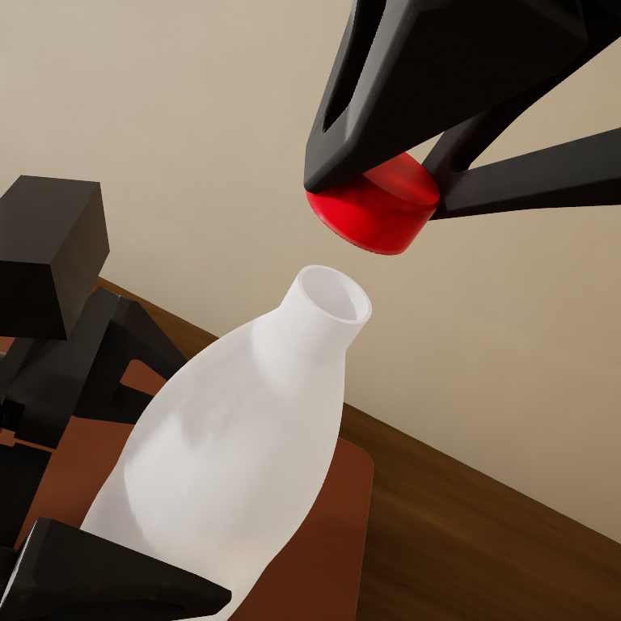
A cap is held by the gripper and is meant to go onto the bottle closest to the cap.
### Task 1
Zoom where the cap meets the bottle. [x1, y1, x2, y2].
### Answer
[230, 110, 490, 370]
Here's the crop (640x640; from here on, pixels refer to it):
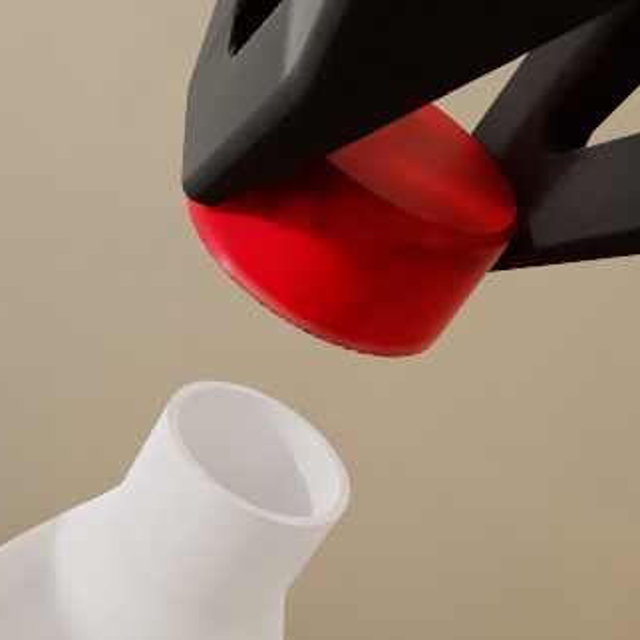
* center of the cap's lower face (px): (315, 255)
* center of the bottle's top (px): (260, 449)
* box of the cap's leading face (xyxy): [184, 160, 440, 359]
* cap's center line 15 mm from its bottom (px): (392, 140)
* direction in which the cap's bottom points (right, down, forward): [-0.45, 0.65, 0.61]
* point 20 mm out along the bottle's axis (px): (343, 319)
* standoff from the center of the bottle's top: 26.5 mm
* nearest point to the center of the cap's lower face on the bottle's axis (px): (373, 273)
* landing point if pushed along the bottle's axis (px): (206, 437)
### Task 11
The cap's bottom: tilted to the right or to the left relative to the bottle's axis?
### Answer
left
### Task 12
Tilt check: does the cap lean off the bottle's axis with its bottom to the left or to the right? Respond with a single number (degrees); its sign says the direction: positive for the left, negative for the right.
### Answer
2
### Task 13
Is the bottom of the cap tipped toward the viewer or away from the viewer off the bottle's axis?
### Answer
away
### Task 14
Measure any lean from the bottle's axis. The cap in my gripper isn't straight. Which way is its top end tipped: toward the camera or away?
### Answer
Toward the camera.
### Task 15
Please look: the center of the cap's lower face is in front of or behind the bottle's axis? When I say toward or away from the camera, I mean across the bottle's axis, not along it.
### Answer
in front
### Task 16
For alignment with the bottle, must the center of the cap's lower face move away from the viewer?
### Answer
yes
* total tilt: 4 degrees
